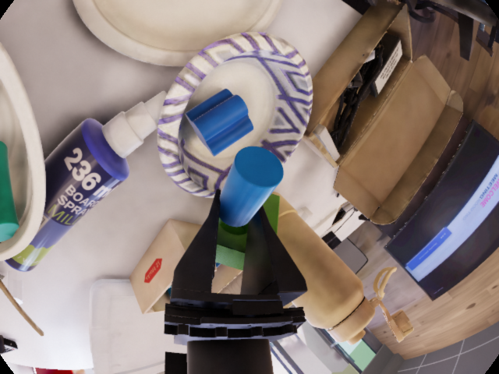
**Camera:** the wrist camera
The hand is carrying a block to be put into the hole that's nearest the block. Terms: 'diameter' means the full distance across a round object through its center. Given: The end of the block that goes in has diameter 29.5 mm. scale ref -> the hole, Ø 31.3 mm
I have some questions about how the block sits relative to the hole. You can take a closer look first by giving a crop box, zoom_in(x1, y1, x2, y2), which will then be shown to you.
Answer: zoom_in(80, 80, 310, 310)
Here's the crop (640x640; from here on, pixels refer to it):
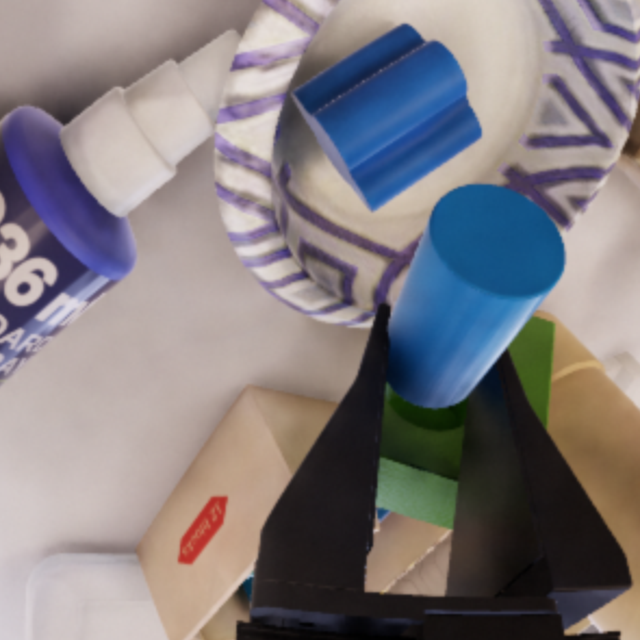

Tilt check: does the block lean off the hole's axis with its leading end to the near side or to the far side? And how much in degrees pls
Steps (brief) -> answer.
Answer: If it were straight, the block would be seen about 48° from end-on
It's seen about 29° from end-on
Its tail end leans 48 - 29 = 19° to the near side, so its leading end points to the far side
So: Far side, 19°

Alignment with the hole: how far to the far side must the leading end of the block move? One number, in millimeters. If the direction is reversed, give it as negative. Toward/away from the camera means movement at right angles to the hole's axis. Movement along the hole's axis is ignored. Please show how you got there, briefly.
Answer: Leading end at (429,360), hole at (431,394)
Gap along the axis ≈ 28.2 mm
Pushed straight in, it lands at (409,423)
Its miss has a component of 33.9 px to the near side
Scale that way ≈ 2.23 px/mm
Offset = 33.9 / 2.23 = 15.2 mm
So: 15.2

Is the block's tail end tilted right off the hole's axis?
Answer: Yes

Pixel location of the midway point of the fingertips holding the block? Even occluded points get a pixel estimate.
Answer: (437,328)

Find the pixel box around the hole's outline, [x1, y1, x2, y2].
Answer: [385, 361, 475, 430]

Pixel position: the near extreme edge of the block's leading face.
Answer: (412,404)

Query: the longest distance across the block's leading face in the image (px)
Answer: 104 px

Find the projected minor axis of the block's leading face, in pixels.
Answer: 89 px

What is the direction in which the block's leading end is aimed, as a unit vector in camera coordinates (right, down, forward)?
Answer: [-0.30, 0.52, 0.80]
